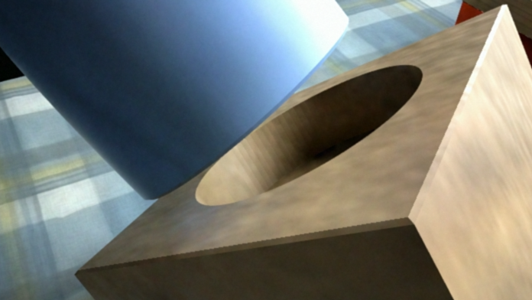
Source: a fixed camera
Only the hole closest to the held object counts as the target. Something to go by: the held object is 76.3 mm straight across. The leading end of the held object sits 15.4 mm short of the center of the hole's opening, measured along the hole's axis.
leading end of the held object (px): (244, 108)
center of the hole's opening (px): (302, 129)
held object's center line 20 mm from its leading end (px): (197, 54)
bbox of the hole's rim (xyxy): [195, 64, 422, 205]
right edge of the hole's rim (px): (411, 65)
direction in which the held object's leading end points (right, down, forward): [0.64, 0.72, 0.27]
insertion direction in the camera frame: [0.50, 0.82, 0.28]
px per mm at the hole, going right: 3.2
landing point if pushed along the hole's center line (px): (270, 152)
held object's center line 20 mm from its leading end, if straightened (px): (207, 47)

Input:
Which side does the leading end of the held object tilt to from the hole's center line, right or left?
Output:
right

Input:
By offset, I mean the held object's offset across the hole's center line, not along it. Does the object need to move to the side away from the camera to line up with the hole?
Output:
Yes

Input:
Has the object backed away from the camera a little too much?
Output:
No
